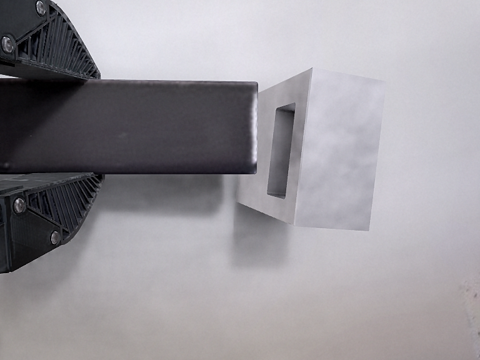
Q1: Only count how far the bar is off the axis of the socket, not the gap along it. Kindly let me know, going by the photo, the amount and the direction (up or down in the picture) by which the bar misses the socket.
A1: Up, 9 mm
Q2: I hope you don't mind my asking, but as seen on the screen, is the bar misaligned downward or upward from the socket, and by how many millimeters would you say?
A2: Upward, 9 mm
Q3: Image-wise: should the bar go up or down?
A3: Down
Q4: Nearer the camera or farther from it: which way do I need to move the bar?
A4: Nearer the camera.
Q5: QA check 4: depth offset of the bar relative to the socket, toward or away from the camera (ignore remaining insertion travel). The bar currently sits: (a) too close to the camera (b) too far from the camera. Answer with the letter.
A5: b
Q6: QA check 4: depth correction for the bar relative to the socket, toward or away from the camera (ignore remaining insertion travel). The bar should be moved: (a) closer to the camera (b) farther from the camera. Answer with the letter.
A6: a
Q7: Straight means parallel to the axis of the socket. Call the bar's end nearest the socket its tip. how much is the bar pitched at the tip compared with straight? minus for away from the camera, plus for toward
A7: +12°
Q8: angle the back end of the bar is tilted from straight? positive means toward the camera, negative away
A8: -12°
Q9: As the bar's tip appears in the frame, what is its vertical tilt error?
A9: Tip tilted up
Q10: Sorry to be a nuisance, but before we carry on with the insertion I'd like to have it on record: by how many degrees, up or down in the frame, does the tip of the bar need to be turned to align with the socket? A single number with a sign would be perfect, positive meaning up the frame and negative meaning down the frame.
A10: -7°
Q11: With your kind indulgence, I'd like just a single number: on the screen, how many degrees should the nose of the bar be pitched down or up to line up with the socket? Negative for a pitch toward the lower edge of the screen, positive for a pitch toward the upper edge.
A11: -7°
